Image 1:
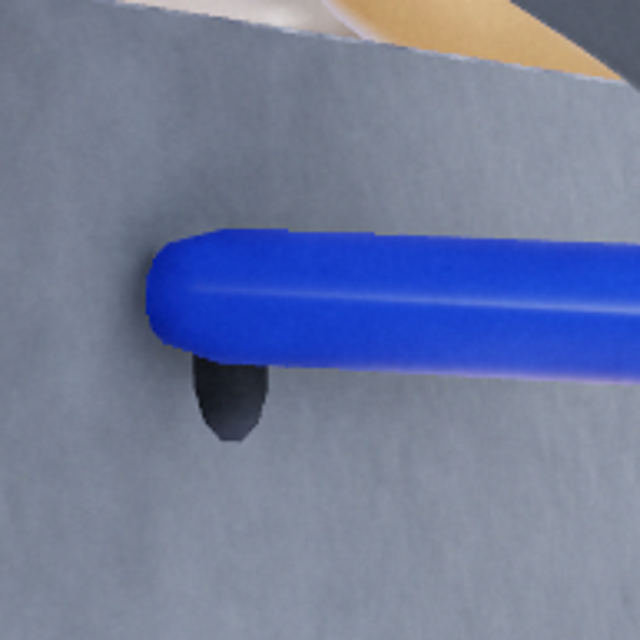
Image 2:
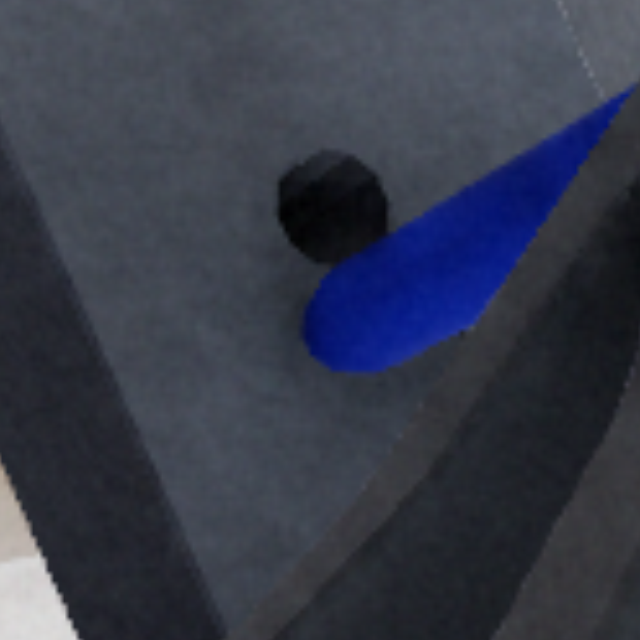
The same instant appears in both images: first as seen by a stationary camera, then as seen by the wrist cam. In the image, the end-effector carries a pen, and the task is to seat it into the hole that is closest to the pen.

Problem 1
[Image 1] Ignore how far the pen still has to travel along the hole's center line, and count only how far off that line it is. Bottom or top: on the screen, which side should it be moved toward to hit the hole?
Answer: bottom

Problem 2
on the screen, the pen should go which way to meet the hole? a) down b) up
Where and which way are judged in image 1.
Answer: a

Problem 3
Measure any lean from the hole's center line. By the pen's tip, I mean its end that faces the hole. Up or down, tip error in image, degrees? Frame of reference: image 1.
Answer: Up 4°

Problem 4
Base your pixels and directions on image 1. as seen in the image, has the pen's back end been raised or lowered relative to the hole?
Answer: it's been lowered.

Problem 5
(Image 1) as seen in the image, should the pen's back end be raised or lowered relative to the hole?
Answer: it should be raised.

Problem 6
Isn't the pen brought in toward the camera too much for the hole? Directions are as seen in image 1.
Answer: Yes

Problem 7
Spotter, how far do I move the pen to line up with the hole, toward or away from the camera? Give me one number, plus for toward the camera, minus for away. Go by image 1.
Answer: -8 mm
